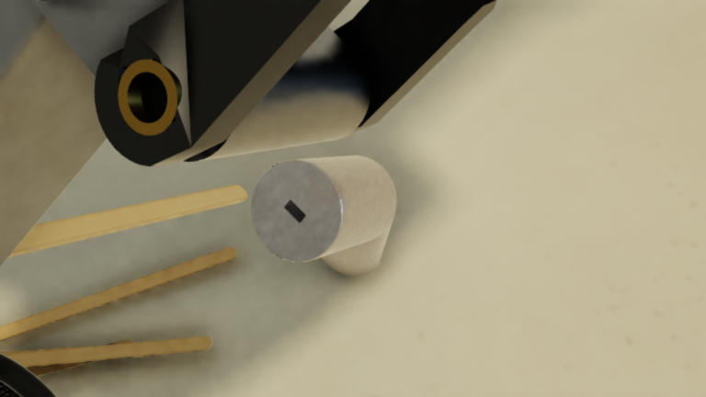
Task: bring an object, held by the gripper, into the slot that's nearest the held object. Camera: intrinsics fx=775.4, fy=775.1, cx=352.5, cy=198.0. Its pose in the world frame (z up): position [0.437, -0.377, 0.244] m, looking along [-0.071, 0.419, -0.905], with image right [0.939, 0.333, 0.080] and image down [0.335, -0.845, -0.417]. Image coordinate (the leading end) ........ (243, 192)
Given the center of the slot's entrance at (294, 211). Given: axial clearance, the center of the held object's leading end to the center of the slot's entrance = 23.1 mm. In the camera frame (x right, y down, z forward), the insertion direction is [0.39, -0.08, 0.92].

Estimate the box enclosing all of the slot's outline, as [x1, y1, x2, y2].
[283, 199, 306, 223]
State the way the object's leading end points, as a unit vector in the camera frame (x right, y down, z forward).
[0.43, -0.13, 0.90]
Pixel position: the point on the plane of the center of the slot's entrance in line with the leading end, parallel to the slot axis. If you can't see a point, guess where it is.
(286, 186)
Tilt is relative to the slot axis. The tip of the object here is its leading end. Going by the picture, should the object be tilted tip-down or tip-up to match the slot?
tip-down
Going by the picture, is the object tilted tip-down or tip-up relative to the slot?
tip-up
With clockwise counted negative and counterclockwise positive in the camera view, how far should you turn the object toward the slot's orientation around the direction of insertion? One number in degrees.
+8.3°
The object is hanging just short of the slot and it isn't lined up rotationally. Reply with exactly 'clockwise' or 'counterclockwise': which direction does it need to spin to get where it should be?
counterclockwise
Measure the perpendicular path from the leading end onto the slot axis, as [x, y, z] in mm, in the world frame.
[4.7, -5.3, -2.3]
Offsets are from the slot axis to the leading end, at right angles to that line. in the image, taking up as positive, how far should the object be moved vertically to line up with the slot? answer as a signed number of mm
-7 mm
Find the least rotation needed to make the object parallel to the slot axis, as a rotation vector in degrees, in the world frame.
[-3, 1, 0]
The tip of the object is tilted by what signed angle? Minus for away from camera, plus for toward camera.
+2.6°
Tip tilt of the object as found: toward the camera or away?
As found, the tip is tilted 2.6° toward the camera.
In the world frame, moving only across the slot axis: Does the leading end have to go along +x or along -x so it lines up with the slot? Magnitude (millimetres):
+x, 5 mm
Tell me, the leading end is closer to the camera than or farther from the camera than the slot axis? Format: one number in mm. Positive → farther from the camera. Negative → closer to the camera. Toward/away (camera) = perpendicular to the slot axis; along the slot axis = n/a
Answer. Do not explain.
1
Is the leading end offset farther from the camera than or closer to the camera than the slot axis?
Farther
